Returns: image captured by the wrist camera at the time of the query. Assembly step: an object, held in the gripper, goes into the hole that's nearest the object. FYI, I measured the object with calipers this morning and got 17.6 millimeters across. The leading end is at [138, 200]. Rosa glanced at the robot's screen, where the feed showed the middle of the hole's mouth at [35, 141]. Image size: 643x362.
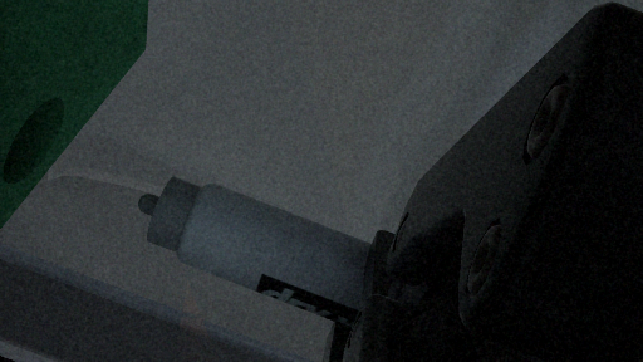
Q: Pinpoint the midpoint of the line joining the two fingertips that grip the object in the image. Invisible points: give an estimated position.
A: [403, 302]

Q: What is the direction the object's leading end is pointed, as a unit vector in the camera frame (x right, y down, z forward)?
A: [-0.93, -0.36, -0.01]

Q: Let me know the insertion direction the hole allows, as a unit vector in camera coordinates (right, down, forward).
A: [-0.87, -0.49, 0.00]

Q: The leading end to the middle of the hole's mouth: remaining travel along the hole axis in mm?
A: 26 mm

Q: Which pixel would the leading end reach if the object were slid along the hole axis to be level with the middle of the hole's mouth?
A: [29, 139]

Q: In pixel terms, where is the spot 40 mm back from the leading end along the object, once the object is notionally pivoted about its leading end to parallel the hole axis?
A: [309, 295]

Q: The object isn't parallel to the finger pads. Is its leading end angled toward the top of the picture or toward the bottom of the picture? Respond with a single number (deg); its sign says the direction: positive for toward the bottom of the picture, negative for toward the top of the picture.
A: 0

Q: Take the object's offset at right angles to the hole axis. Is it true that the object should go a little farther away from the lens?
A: Yes

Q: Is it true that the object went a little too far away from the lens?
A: No

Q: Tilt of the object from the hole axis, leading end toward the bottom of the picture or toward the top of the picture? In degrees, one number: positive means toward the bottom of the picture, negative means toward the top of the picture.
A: 8

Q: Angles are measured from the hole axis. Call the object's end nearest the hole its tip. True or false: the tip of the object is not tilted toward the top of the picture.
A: True
